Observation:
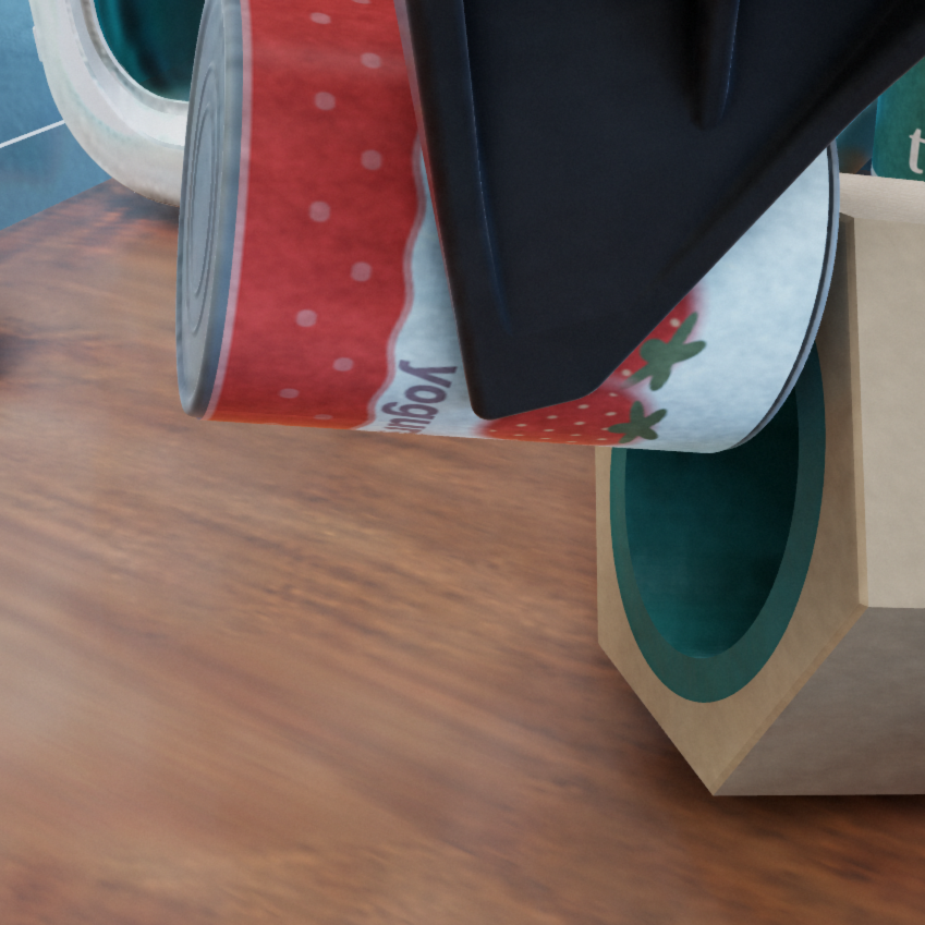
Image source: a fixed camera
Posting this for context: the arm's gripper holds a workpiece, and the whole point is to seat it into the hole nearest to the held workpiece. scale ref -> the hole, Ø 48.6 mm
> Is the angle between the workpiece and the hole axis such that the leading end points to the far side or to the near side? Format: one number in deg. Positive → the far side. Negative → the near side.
-0.4

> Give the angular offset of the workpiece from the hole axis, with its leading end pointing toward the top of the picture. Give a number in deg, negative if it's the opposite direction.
-0.8

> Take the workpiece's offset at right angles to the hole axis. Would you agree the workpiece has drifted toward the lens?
Yes

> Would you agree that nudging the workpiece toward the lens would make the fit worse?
Yes

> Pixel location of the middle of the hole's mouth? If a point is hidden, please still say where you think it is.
(700, 468)

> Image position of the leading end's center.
(735, 255)

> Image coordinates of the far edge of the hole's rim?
(626, 452)

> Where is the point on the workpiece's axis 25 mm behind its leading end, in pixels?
(527, 234)

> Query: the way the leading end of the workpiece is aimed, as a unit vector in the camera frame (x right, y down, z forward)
[0.97, 0.05, 0.22]

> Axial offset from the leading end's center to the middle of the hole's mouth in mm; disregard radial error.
6.3 mm

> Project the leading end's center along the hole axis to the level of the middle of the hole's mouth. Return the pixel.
(786, 259)

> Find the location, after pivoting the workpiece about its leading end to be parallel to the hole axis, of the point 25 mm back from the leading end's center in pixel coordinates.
(527, 237)

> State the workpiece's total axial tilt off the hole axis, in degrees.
0.9
